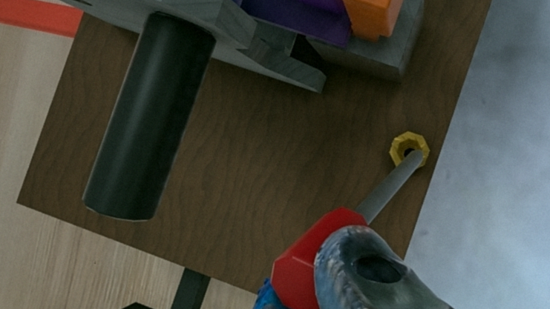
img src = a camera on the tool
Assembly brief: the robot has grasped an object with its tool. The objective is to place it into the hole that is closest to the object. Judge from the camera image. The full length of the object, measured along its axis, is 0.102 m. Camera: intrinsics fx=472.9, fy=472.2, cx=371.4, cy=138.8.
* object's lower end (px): (420, 152)
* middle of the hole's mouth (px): (409, 151)
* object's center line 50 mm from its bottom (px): (378, 198)
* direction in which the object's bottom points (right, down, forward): [0.37, -0.28, 0.89]
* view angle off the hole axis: 1 deg
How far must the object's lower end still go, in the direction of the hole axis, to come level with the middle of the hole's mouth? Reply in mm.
Unclear from nearly end-on: about 0 to 13 mm. A look from the side would settle it.
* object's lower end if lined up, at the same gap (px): (409, 151)
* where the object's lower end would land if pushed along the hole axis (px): (420, 152)
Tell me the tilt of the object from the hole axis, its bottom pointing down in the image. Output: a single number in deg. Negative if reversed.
-19
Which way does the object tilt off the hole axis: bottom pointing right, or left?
right
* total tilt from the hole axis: 26 deg
